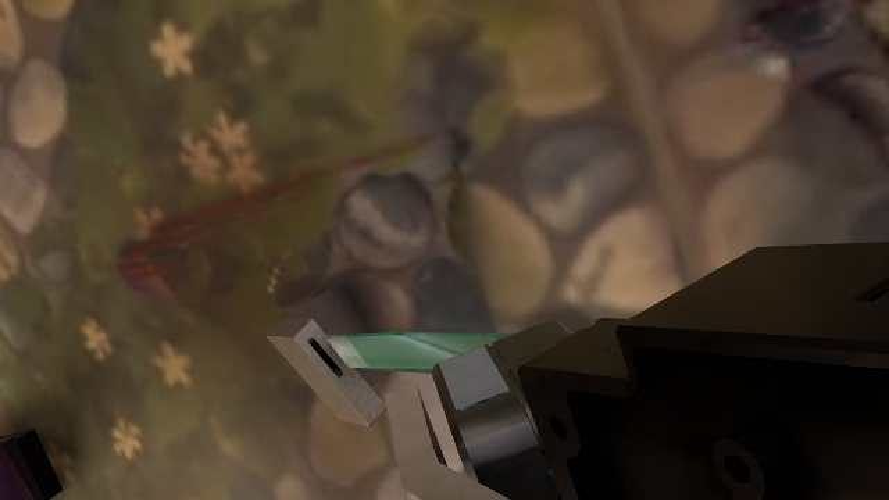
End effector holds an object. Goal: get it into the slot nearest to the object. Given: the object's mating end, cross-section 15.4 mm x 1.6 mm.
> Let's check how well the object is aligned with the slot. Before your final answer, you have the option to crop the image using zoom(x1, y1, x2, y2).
zoom(270, 260, 410, 400)
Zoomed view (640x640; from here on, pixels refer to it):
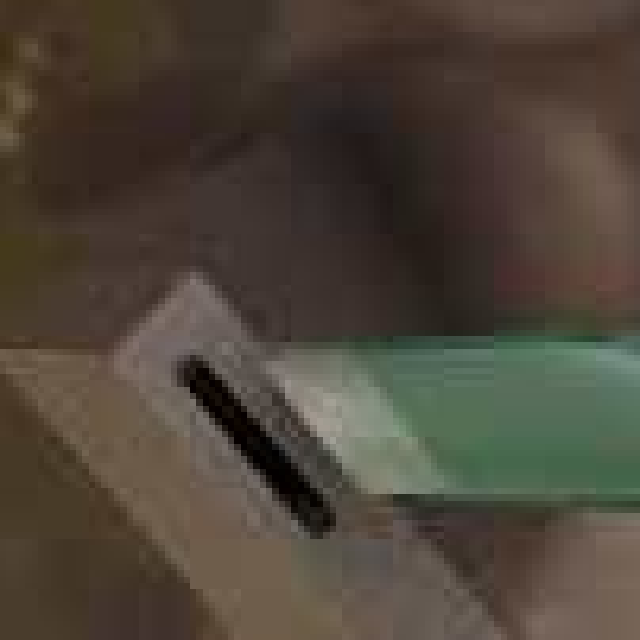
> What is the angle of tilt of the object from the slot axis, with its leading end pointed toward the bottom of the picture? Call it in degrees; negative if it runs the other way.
1.3
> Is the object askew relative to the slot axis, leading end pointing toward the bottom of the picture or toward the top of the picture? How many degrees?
1.3° down
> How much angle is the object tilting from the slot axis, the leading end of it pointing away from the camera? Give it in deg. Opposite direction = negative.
-3.2
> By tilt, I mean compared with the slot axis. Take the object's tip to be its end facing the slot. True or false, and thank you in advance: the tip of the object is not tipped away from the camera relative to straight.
True
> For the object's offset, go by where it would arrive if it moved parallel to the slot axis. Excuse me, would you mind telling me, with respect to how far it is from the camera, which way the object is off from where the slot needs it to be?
Too far from the camera
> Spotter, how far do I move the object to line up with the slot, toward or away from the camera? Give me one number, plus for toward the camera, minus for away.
+3.3 mm
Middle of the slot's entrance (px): (256, 445)
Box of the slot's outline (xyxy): [187, 366, 325, 524]
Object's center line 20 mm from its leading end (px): (430, 423)
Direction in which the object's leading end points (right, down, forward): [-0.53, 0.07, 0.84]
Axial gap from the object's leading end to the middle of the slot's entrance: 3.0 mm
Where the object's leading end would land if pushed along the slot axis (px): (298, 416)
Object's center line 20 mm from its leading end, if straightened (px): (416, 427)
